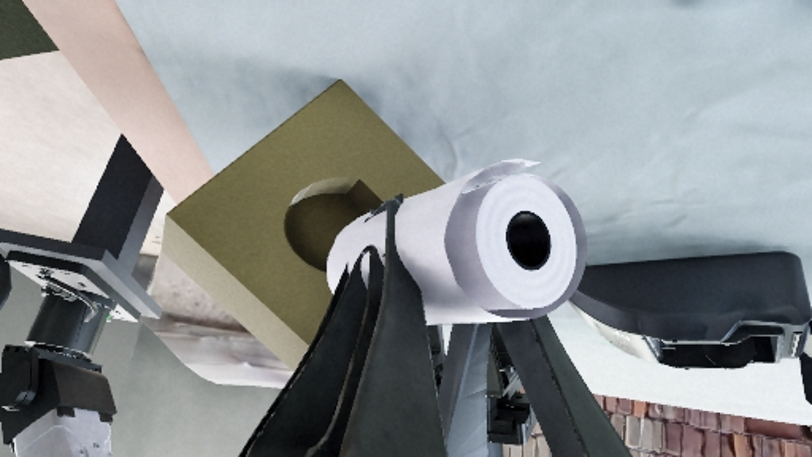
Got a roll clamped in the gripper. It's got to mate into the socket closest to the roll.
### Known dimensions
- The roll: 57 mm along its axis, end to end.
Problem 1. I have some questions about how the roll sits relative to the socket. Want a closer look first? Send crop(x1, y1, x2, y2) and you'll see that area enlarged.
crop(150, 17, 590, 457)
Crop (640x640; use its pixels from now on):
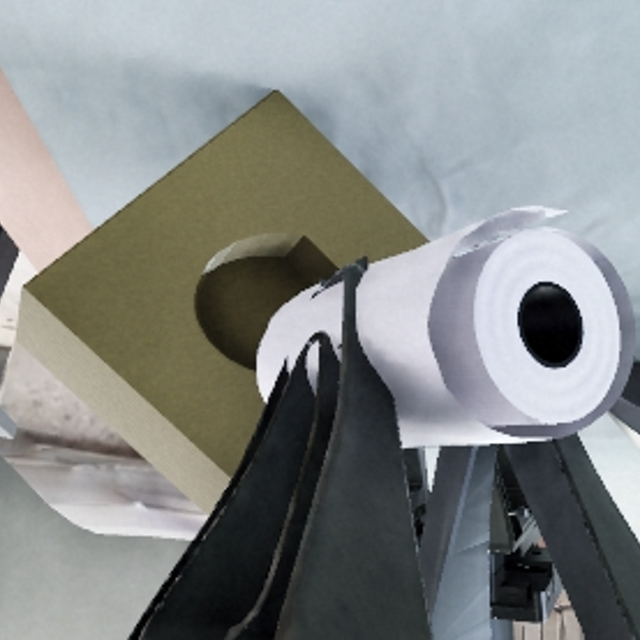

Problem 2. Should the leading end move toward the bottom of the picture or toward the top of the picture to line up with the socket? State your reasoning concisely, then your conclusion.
Leading end at (345, 365), socket at (279, 304)
Gap along the axis ≈ 26.6 mm
Pushed straight in, it lands at (298, 395)
Its miss has a component of 87.5 px toward the bottom of the picture
Scale that way ≈ 4.06 px/mm
Offset = 87.5 / 4.06 = 21.6 mm
Answer: up

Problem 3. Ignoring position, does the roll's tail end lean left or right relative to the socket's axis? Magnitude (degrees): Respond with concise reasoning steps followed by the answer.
Leading end at (345, 365)
50 mm back along its center line: (509, 330)
If it were straight, that would be at (487, 275)
The difference has a component of 22.4 px right
At about 5.85 px/mm, that's 22.4 / 5.85 = 3.8 mm
Its tail end leans asin(3.8 / 50) = 4° that way, so its leading end points left
Answer: right, 4 deg

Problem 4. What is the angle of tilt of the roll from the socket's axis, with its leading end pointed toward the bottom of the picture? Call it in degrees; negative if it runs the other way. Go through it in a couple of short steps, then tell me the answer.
Leading end at (345, 365)
50 mm back along its center line: (509, 330)
If it were straight, that would be at (487, 275)
The difference has a component of 49.1 px toward the bottom of the picture
At about 6.46 px/mm, that's 49.1 / 6.46 = 7.6 mm
Its tail end leans asin(7.6 / 50) = 9° that way, so its leading end points toward the top of the picture
Answer: -9
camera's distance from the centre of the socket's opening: 17.8 cm
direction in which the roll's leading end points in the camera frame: [-0.50, 0.17, 0.85]
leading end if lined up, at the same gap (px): (322, 262)
